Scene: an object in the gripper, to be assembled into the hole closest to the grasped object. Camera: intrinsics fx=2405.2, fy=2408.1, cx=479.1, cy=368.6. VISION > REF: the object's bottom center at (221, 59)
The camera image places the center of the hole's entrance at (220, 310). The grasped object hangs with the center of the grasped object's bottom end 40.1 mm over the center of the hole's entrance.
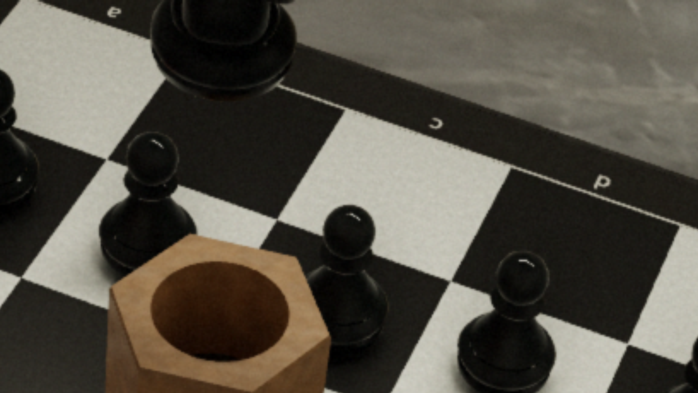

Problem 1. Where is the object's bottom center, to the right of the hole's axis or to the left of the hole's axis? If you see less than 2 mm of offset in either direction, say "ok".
Left
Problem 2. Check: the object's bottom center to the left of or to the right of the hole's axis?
Left
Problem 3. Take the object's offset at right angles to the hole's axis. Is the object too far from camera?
Yes
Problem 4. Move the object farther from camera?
No
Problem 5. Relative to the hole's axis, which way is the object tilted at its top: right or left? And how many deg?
1 degree right
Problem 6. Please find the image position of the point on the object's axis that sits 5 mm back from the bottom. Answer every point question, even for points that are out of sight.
(224, 28)
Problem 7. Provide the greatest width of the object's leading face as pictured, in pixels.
141
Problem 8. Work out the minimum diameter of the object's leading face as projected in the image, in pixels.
90
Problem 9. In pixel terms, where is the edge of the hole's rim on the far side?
(224, 261)
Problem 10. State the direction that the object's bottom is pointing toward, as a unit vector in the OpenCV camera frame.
[-0.15, 0.68, 0.72]
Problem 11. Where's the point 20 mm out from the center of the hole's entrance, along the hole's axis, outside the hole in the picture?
(229, 206)
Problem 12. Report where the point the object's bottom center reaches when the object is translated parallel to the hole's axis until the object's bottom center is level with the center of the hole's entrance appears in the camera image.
(204, 279)
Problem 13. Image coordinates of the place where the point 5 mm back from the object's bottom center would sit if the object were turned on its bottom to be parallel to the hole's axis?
(223, 28)
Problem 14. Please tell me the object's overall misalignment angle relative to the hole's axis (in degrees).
1
